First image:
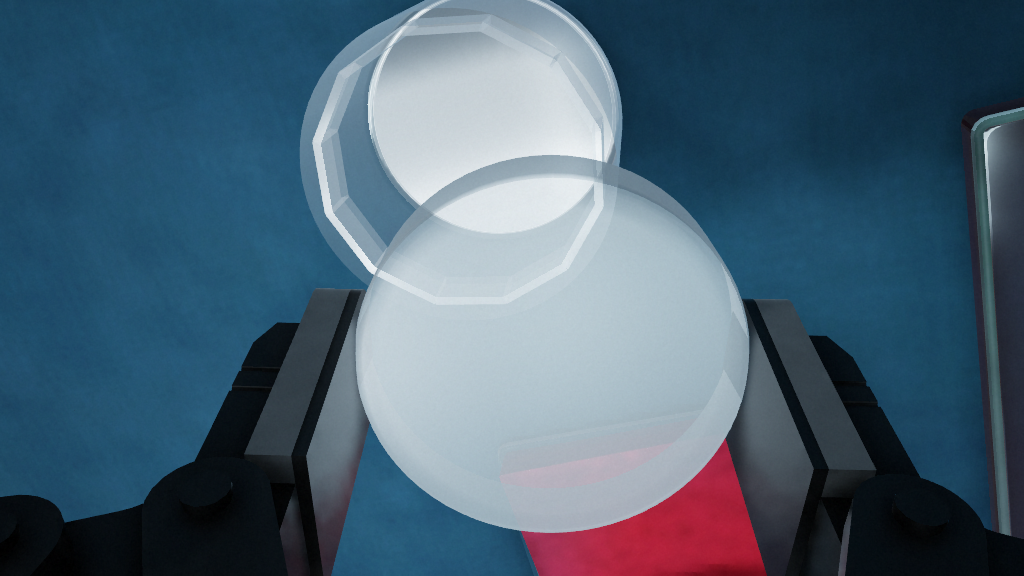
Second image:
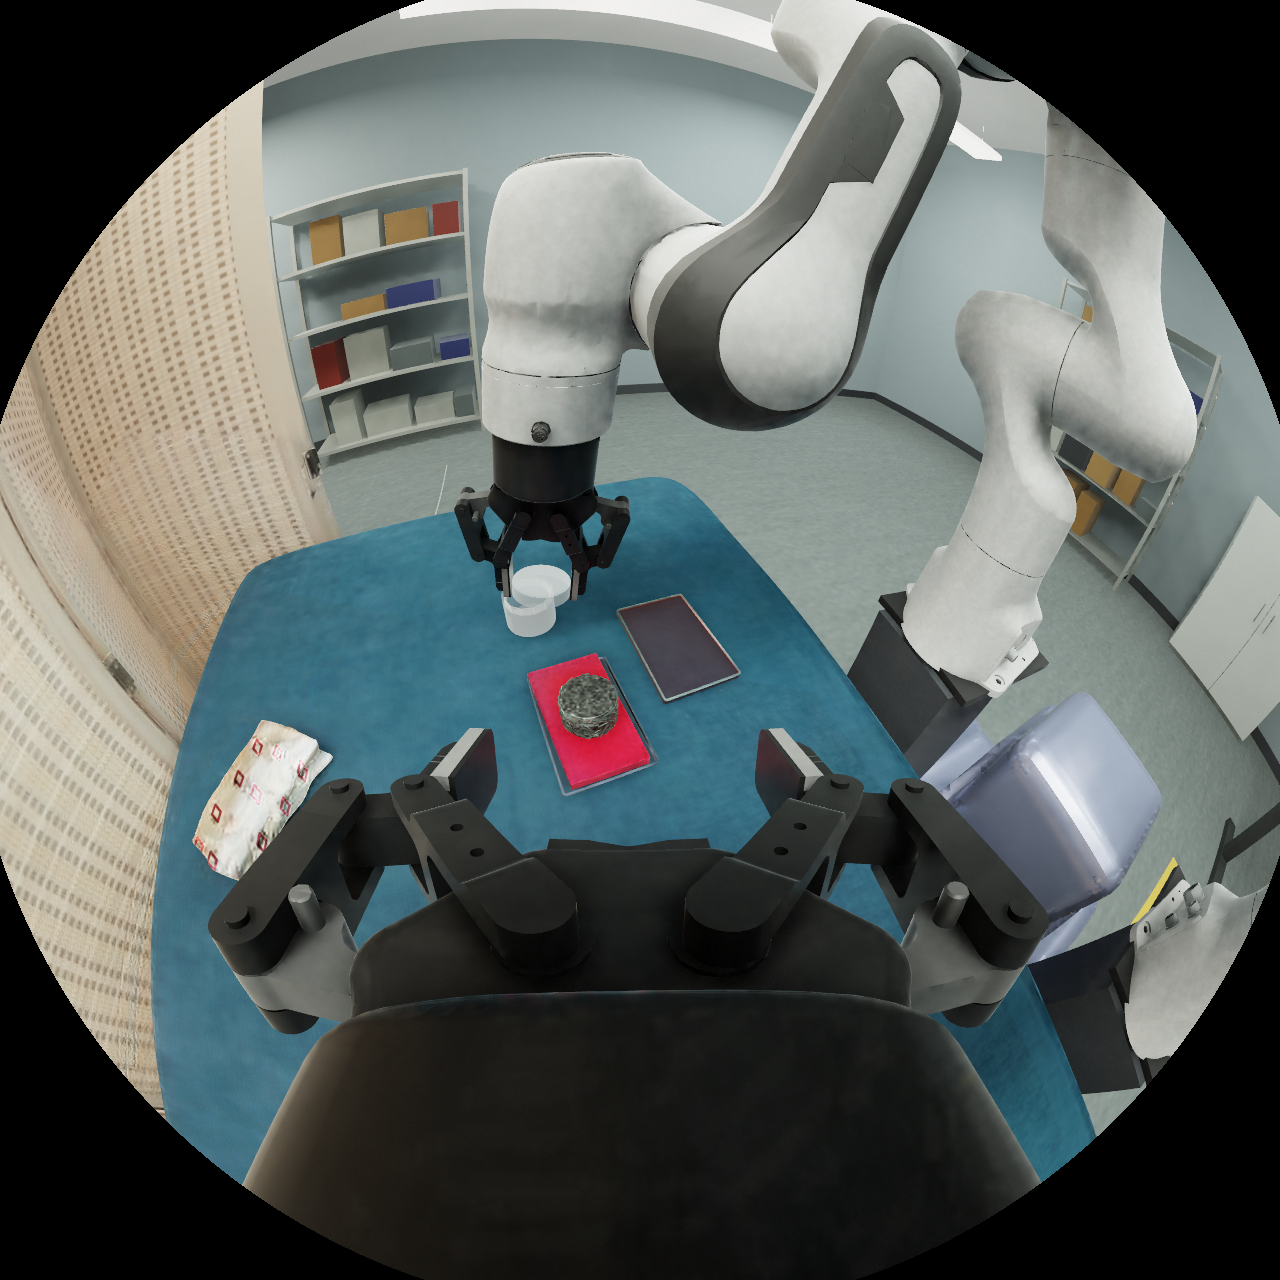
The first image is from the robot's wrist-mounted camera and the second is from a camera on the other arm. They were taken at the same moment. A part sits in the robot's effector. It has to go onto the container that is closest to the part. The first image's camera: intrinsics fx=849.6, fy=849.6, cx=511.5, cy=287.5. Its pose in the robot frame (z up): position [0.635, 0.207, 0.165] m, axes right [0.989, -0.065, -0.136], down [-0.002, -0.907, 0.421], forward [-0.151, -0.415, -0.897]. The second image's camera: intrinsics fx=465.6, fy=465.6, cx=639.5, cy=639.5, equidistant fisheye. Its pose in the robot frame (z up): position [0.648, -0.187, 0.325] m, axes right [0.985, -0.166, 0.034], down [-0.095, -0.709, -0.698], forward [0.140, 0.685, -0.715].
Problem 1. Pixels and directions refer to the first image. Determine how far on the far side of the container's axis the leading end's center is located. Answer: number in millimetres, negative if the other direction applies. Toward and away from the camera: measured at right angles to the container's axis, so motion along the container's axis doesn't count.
11.9

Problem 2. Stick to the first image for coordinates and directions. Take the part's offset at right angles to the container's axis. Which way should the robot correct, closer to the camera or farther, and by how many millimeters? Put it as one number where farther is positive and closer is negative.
-11.9 mm

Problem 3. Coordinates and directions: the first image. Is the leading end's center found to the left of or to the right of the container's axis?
right

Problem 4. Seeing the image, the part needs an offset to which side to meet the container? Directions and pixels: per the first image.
The left

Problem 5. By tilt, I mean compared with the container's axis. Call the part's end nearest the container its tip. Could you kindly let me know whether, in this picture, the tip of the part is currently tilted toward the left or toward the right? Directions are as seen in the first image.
The tip is tilted toward the left.

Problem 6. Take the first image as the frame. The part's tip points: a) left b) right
a

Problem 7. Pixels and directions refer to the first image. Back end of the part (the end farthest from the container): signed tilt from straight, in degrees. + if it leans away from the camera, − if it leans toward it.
-6°

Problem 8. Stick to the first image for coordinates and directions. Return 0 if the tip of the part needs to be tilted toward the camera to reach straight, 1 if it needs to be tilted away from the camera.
0
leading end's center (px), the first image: (549, 334)
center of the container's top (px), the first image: (457, 174)
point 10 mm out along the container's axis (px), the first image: (444, 194)
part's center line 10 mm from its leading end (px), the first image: (550, 363)
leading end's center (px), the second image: (541, 591)
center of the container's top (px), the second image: (527, 593)
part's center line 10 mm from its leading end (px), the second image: (541, 582)
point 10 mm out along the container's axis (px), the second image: (525, 585)
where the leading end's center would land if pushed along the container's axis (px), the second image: (543, 605)
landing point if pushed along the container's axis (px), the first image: (559, 286)

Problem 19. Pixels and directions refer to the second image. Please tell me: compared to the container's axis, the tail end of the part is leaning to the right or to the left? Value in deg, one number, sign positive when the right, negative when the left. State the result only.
7

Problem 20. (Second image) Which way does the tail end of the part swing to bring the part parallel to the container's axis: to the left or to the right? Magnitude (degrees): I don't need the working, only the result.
left, 7°
